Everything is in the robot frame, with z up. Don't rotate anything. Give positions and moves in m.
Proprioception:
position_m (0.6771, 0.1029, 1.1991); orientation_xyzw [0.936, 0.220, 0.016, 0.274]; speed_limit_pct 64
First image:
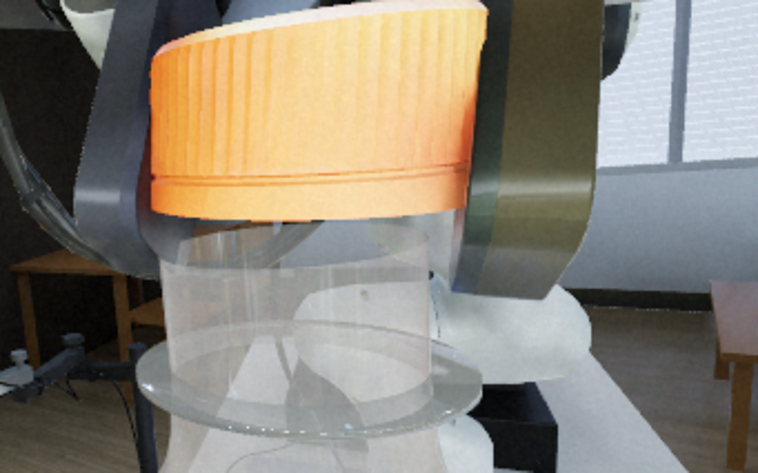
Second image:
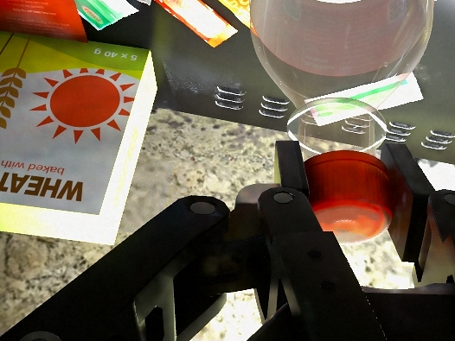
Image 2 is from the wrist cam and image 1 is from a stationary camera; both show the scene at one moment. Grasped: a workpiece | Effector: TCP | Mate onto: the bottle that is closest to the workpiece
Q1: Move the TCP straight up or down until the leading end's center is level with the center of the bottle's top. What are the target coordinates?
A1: (0.6771, 0.1029, 1.1816)
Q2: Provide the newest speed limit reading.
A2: 64%
